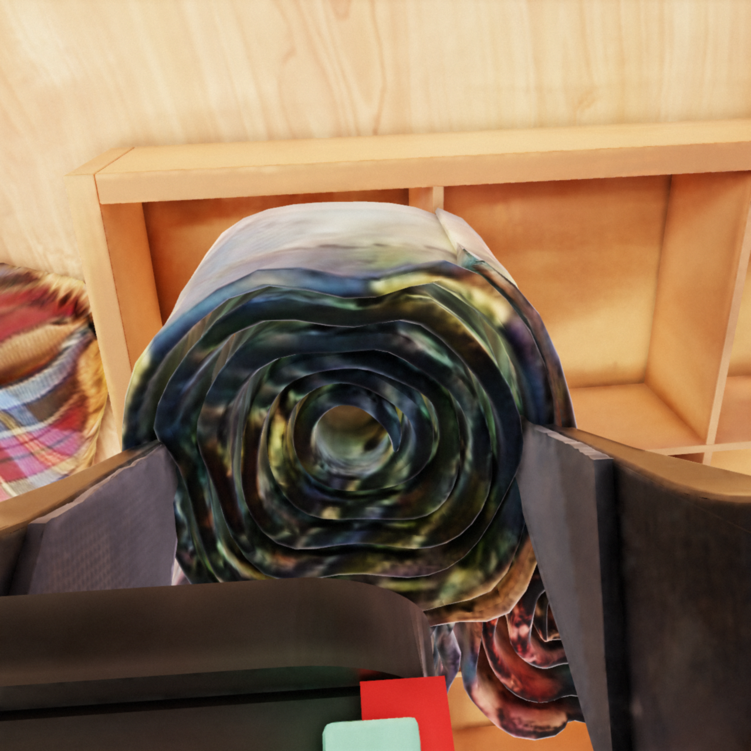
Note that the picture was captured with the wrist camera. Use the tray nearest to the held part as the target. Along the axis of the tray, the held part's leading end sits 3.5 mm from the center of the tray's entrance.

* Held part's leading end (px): [351, 351]
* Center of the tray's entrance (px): [283, 349]
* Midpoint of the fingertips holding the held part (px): [350, 414]
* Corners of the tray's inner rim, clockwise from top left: [98, 202], [434, 185], [434, 468], [153, 491]
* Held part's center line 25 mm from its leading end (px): [352, 393]
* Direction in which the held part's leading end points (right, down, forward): [-0.04, -0.42, 0.91]
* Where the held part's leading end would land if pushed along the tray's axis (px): [350, 346]
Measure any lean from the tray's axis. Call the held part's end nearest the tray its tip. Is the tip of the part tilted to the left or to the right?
The tip is tilted to the right.
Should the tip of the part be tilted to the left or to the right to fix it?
The tip should be tilted to the left.
